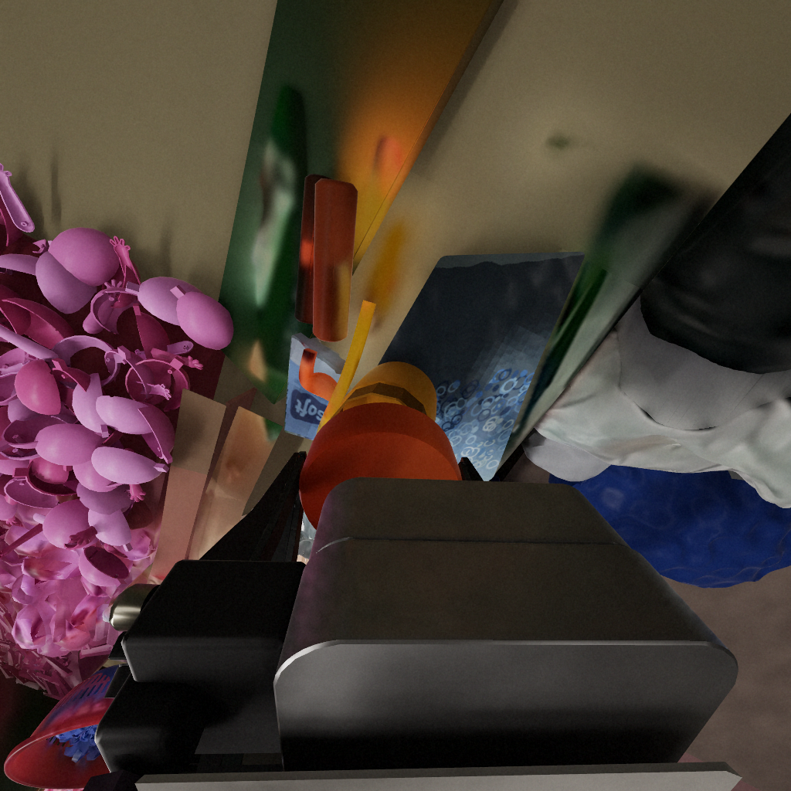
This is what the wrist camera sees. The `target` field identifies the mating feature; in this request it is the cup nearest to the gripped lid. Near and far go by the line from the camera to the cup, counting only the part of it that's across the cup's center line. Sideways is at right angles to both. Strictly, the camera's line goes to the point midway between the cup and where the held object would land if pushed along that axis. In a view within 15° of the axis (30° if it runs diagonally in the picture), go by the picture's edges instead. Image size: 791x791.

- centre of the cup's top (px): [377, 441]
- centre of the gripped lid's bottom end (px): [381, 466]
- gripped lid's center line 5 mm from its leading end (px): [381, 472]
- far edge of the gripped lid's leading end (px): [358, 518]
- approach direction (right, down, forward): [0.16, -0.32, 0.93]
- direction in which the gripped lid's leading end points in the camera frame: [-0.03, -0.41, 0.91]
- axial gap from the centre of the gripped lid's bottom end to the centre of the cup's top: 38.5 mm
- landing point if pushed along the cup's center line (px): [394, 432]
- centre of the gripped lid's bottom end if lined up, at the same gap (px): [360, 477]
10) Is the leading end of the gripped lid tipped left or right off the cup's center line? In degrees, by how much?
12° left
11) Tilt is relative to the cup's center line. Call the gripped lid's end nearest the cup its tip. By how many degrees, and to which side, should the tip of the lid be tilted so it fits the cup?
12° to the right
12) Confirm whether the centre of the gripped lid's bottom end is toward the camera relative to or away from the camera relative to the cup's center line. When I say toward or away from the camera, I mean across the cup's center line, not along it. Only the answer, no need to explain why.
toward
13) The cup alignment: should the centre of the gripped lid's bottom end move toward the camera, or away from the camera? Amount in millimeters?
10.8 mm away
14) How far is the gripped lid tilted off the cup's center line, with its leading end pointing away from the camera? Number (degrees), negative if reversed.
-1
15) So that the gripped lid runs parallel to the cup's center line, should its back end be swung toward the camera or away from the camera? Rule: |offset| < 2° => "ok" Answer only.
ok
